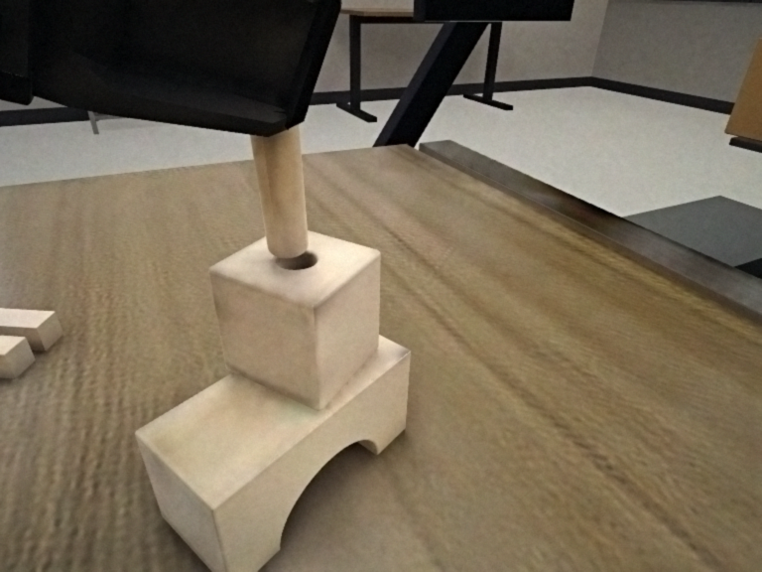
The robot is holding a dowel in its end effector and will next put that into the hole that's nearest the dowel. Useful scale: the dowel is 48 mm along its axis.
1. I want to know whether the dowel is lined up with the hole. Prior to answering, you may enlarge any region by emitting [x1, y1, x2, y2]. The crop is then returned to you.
[160, 90, 390, 320]
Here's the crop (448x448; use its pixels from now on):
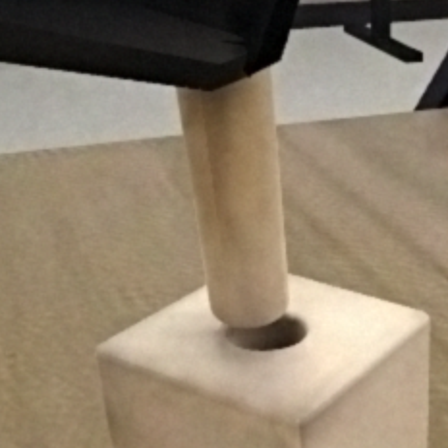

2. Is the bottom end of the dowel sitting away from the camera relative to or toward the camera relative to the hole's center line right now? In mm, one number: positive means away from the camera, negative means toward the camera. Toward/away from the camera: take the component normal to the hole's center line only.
0.5

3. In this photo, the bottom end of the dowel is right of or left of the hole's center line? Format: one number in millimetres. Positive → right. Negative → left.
-1.8

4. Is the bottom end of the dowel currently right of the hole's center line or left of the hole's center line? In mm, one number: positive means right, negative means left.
-1.8

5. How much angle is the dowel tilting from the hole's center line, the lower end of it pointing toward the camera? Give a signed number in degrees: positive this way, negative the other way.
-14

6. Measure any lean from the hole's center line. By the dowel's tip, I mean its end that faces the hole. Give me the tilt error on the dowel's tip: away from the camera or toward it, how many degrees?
Away from the camera, 14°

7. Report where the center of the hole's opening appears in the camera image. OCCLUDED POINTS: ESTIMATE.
[267, 329]

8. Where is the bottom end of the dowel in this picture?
[250, 304]

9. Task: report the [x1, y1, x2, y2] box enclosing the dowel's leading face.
[210, 279, 289, 330]

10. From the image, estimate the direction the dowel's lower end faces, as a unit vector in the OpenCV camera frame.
[-0.04, 0.71, 0.70]

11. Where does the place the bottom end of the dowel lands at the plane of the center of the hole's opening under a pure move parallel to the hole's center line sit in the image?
[252, 328]

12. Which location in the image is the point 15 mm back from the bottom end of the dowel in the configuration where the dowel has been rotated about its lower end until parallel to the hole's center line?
[240, 181]
